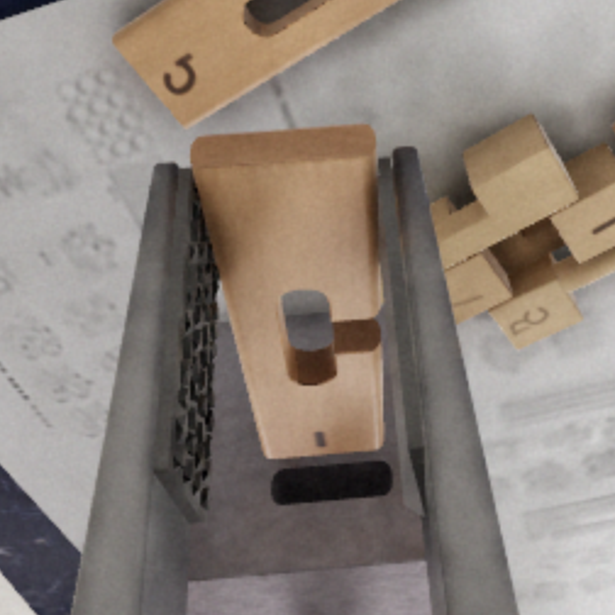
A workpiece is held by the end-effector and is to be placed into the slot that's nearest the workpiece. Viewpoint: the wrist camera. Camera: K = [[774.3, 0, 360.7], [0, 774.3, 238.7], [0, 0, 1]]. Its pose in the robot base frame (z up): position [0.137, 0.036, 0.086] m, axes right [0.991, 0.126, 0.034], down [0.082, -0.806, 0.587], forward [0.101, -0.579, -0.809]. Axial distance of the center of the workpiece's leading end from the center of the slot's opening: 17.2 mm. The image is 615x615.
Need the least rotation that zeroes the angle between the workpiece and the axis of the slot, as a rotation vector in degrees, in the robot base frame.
[-10, -2, 3]
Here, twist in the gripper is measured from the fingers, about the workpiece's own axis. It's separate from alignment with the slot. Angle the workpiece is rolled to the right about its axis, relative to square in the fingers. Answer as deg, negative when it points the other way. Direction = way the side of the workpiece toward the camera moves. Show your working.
Across its leading end, its midline runs from [262, 443] to [383, 433]
Square in the fingers, that would run from [262, 443] to [383, 434]
So it's rolled about 1° to the right
Final answer: 1
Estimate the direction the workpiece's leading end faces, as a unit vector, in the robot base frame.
[0.16, -0.97, -0.17]
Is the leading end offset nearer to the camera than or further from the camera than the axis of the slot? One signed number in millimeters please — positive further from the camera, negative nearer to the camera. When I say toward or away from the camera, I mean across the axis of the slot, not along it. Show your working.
Leading end at [323, 438], slot at [331, 482]
Gap along the axis ≈ 17.2 mm
Pushed straight in, it lands at [331, 482]
Its miss has a component of 0.5 px nearer to the camera
Scale that way ≈ 3.28 px/mm
Offset = 0.5 / 3.28 = 0.2 mm
Final answer: -0.2
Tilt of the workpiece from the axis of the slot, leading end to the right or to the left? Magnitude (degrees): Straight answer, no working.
Left, 1 degree
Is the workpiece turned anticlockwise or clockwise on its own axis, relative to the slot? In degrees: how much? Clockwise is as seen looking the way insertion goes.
Anticlockwise, 2 degrees
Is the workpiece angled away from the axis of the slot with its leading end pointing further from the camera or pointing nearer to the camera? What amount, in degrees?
Further, 10 degrees
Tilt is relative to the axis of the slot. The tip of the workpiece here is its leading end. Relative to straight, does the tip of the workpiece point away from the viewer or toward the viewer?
away
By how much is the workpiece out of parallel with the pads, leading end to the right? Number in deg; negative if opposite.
0
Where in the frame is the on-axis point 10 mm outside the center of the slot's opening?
[327, 457]
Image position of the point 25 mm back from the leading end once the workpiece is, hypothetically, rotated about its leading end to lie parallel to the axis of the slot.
[309, 364]
